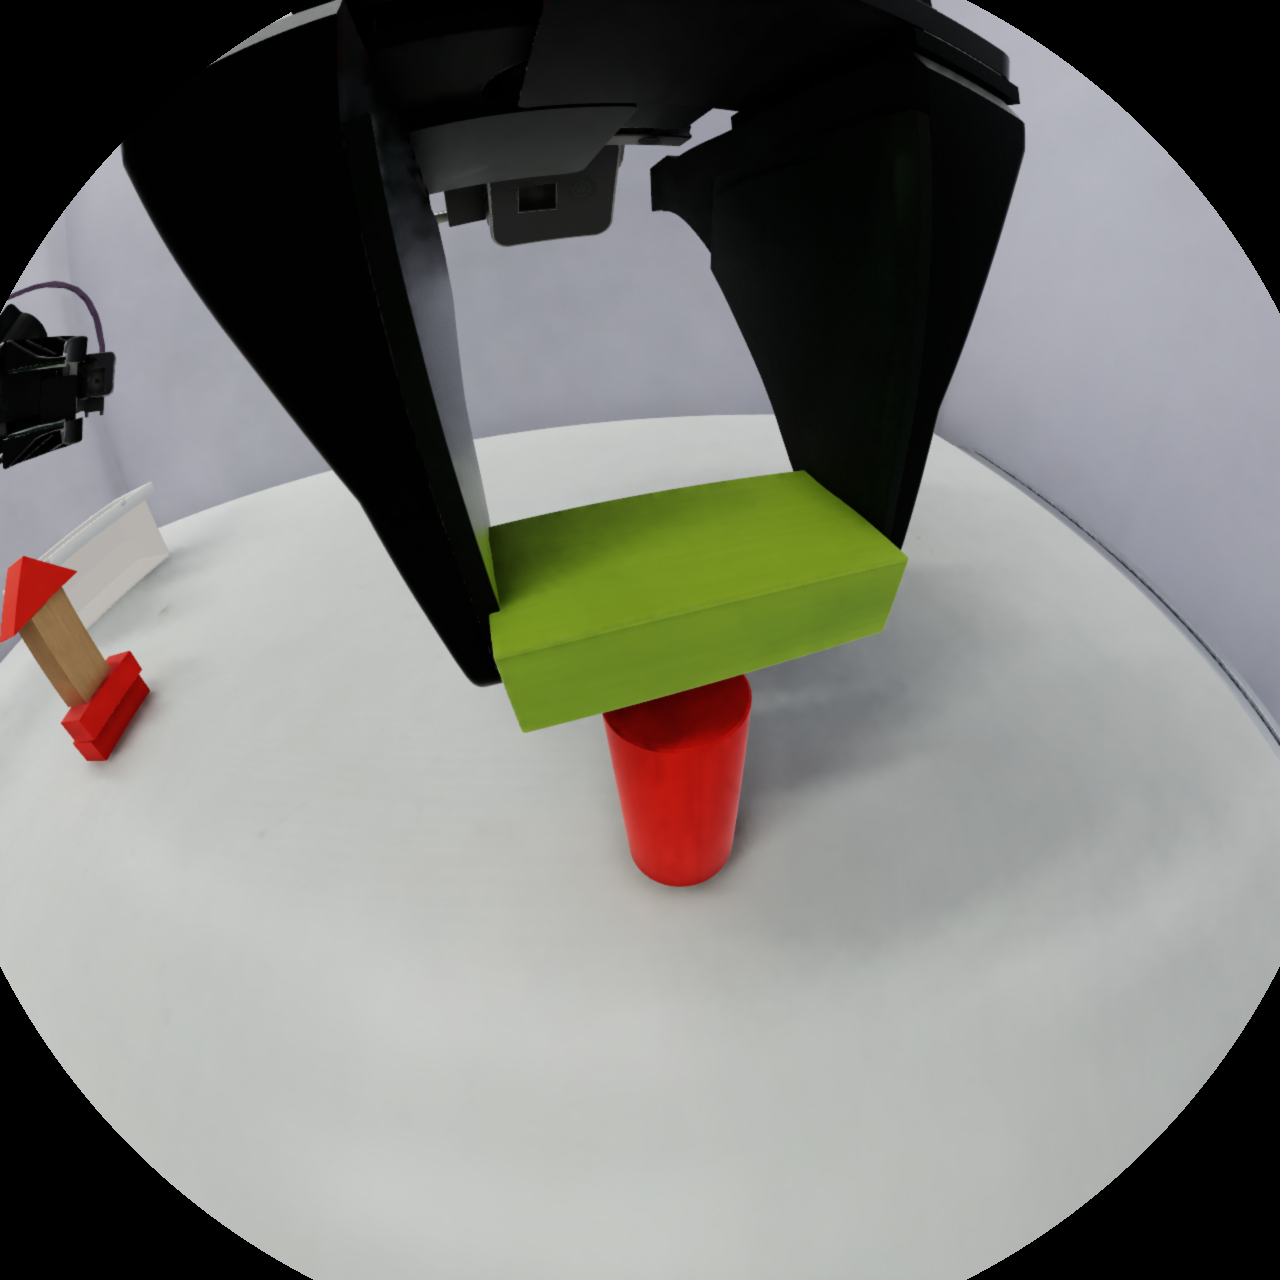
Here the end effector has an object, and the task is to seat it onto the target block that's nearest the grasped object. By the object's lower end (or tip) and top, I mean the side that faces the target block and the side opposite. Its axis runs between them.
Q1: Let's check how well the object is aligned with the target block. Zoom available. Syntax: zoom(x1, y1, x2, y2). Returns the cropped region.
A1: zoom(410, 360, 970, 920)
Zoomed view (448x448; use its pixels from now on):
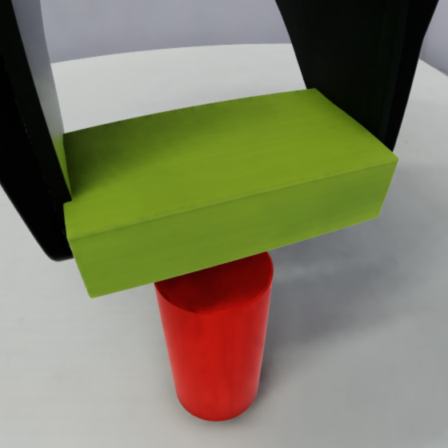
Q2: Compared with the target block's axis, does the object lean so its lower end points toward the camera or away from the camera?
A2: away
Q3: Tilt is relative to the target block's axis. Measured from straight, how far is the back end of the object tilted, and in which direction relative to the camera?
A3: 6°, toward the camera
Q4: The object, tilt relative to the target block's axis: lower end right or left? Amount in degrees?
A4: left, 2°
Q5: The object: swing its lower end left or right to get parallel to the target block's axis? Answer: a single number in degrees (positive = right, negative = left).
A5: 2
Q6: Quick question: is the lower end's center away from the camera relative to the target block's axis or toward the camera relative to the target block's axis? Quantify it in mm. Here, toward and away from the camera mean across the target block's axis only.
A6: toward, 0.9 mm
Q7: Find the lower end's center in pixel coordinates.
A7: (222, 203)
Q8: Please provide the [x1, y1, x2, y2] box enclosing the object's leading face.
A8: [72, 141, 378, 300]
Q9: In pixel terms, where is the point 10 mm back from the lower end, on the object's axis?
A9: (223, 156)
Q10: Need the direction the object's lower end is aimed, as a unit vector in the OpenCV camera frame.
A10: [0.05, 0.71, 0.70]
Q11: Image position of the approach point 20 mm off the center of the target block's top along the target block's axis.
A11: (208, 181)
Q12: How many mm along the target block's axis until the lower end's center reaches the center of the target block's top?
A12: 15.8 mm
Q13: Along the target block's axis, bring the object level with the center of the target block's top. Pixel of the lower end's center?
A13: (223, 268)
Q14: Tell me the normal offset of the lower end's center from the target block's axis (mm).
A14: 2.4 mm
